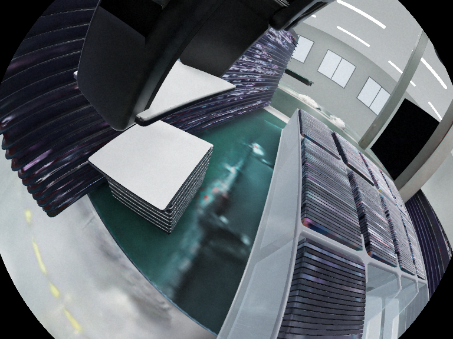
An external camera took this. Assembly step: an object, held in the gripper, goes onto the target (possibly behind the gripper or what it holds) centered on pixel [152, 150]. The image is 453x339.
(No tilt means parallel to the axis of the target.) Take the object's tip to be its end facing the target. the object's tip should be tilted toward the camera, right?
yes
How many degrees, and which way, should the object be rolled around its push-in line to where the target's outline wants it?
7.7° counterclockwise.
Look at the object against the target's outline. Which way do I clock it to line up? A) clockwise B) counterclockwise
B
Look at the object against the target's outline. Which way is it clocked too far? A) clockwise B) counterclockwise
A
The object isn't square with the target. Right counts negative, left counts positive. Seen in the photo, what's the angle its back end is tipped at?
-1.6°
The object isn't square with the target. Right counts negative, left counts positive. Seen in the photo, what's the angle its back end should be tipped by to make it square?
1.6°
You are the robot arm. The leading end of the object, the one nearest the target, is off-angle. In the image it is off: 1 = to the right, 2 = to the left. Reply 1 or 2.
2
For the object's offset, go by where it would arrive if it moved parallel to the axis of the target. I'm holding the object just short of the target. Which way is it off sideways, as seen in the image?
Left.
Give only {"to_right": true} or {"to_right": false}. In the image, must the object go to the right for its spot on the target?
{"to_right": true}
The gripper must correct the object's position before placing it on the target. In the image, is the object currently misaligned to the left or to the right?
To the left
